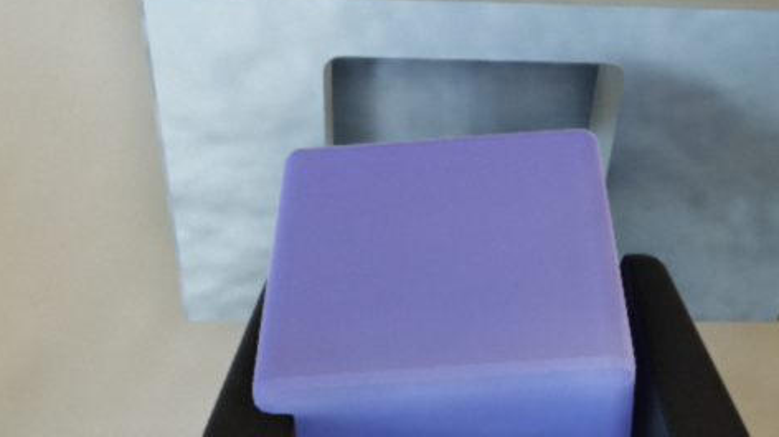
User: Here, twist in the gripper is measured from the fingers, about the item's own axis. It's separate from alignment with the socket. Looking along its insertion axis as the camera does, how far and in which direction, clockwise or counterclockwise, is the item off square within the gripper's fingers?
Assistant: It's 8° counterclockwise off square in the fingers.
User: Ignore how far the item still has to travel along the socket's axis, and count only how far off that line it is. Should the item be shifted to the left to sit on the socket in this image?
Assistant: No
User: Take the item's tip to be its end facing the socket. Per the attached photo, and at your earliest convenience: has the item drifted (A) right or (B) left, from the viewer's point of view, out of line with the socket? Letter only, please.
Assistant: B
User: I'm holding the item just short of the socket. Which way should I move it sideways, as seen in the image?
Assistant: Right.
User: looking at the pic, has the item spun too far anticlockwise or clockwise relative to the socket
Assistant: anticlockwise
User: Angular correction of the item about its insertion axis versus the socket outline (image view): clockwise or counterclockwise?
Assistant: clockwise
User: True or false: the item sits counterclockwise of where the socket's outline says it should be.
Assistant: True.
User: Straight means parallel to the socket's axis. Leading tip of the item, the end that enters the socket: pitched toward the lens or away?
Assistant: Toward the lens
